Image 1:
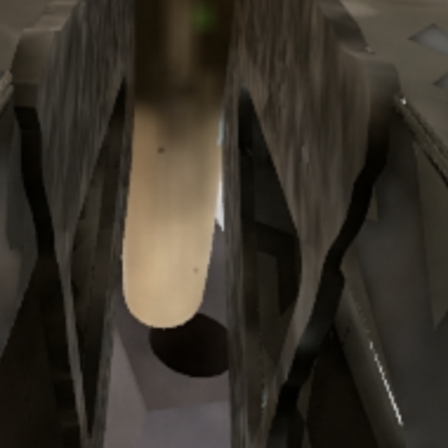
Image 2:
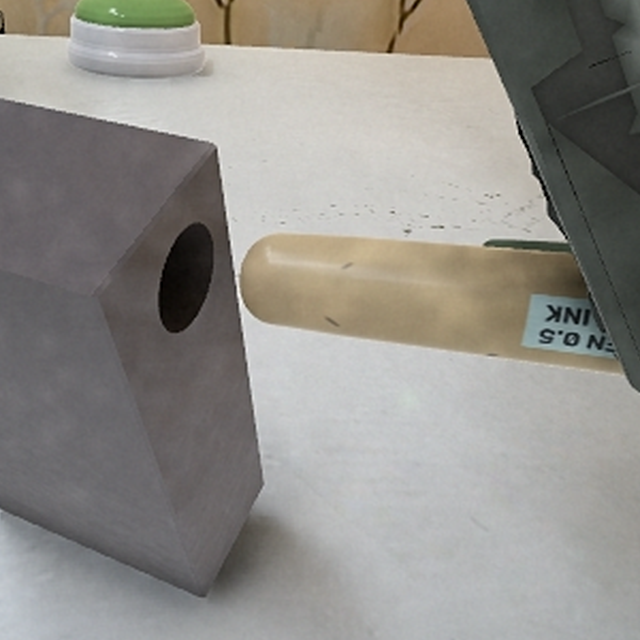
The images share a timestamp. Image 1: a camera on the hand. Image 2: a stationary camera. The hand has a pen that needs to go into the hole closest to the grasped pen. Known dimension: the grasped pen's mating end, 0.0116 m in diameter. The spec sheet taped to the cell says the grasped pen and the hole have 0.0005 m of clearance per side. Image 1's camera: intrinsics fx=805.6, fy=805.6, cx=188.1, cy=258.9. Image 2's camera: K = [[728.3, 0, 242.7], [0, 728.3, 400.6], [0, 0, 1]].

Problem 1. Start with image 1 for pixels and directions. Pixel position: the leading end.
[162, 311]
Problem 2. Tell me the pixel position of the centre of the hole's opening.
[193, 343]
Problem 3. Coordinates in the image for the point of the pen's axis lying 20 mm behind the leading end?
[169, 198]
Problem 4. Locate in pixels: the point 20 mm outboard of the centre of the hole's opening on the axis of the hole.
[230, 231]
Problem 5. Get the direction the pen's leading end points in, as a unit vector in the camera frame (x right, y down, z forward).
[-0.07, 0.71, 0.71]
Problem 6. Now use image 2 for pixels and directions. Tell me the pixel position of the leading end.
[243, 275]
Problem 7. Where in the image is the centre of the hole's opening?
[187, 279]
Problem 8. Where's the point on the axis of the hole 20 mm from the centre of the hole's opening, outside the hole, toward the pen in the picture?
[358, 327]
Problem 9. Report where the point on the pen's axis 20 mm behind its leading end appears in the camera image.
[420, 294]
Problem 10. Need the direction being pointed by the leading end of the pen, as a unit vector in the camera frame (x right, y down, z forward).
[-0.96, -0.15, 0.25]
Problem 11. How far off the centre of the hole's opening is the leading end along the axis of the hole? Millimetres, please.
4 mm
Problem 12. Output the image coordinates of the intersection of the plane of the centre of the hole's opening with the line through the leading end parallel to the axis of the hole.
[210, 266]
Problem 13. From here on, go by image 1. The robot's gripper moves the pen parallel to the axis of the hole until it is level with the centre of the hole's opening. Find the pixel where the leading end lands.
[155, 333]
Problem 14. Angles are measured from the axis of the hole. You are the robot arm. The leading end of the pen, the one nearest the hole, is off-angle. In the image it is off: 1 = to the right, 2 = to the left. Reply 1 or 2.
1
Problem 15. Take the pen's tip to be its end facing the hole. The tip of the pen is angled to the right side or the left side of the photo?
It is angled to the right side.
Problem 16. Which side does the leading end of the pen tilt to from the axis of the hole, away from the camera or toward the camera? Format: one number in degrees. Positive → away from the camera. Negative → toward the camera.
7
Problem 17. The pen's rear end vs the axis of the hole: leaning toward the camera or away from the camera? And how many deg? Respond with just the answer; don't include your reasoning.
7° toward
